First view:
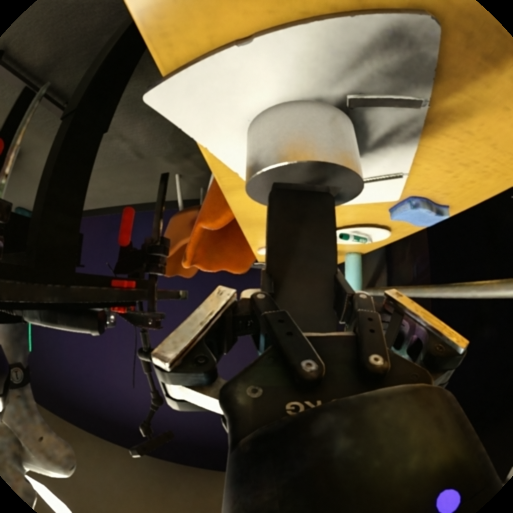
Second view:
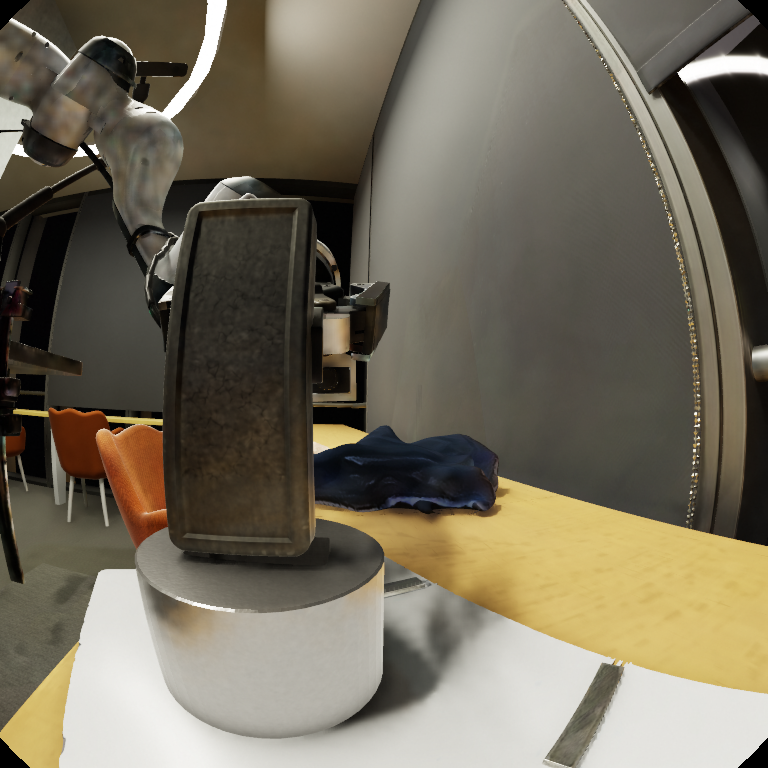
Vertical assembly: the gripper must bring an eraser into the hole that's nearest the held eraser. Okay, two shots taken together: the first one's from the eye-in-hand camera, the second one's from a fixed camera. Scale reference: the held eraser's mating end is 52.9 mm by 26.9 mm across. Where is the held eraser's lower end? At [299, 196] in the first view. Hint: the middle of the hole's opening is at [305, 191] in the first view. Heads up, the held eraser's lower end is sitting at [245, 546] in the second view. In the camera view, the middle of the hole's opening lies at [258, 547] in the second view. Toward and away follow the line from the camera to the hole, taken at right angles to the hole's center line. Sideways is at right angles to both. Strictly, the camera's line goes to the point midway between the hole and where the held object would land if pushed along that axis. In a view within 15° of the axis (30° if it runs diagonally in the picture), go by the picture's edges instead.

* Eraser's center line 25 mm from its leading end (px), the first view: [300, 225]
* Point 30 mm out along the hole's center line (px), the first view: [306, 228]
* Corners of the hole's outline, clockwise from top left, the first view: [272, 182], [343, 187], [331, 200], [269, 197]
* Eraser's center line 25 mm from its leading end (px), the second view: [241, 480]
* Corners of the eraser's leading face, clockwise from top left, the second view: [175, 553], [199, 532], [310, 536], [306, 560]
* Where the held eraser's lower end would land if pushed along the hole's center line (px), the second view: [246, 551]
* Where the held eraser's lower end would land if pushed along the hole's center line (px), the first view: [299, 193]
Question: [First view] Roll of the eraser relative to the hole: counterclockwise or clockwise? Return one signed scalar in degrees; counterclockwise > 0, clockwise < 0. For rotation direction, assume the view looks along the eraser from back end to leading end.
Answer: 1
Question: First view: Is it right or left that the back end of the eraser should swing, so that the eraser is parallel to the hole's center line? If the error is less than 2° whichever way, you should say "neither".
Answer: neither
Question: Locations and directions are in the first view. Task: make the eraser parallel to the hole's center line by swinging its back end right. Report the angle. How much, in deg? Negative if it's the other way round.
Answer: 1
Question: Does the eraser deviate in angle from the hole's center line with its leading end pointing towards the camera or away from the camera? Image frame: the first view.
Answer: Away
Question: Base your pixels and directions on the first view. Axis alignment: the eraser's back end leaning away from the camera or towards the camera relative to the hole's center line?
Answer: Towards
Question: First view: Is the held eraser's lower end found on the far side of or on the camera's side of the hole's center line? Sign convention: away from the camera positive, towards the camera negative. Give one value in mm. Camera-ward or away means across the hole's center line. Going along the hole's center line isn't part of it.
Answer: 3.9
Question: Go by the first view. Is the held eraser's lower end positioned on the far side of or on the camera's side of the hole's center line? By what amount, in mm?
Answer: 3.9 mm to the far side
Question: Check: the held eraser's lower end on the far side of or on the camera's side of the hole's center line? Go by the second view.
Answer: Camera's side
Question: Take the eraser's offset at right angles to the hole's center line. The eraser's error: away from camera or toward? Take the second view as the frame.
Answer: Toward the camera.
